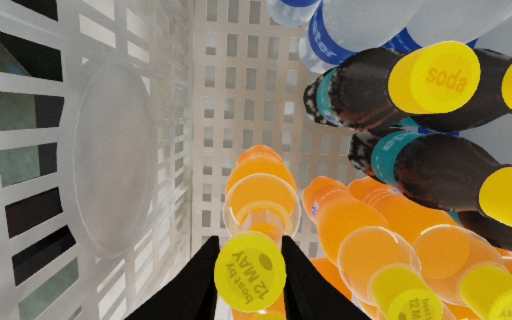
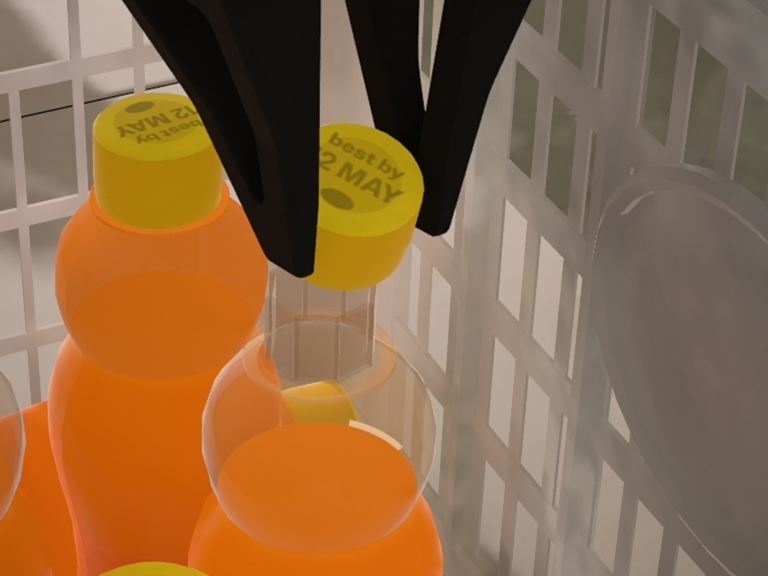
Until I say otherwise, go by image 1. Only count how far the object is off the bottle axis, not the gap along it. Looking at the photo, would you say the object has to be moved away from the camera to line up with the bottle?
No
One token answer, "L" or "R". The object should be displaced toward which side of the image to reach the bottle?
R
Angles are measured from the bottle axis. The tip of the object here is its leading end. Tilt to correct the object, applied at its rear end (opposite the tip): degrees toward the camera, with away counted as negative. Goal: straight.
-21°
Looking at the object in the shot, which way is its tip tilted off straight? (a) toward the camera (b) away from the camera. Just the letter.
b
